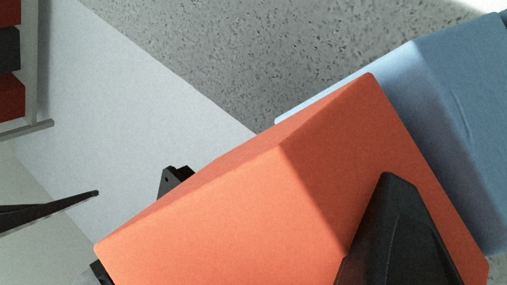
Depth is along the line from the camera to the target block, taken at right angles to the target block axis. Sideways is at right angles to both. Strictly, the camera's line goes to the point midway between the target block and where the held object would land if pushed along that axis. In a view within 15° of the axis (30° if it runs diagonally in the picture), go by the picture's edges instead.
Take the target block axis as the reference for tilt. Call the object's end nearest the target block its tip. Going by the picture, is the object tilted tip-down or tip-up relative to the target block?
tip-up

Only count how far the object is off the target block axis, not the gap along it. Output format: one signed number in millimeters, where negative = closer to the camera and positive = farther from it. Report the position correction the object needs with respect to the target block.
-5

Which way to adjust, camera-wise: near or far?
Near.

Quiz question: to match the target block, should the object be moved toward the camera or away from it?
Toward it

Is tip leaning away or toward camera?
away

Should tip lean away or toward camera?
toward

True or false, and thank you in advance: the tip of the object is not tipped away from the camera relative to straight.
False

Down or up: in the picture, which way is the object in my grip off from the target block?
down

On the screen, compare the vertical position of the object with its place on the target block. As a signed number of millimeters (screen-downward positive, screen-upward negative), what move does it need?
-1 mm

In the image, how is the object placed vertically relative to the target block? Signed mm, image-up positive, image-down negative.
-1 mm
